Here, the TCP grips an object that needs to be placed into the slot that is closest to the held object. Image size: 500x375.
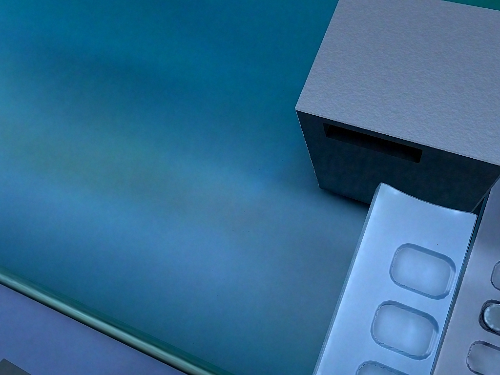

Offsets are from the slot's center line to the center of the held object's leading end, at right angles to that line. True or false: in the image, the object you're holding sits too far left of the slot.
False

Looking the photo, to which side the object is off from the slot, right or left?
Right

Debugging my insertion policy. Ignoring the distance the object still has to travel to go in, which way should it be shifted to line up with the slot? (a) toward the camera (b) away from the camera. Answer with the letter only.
b

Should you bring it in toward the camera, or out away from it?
Out away from it
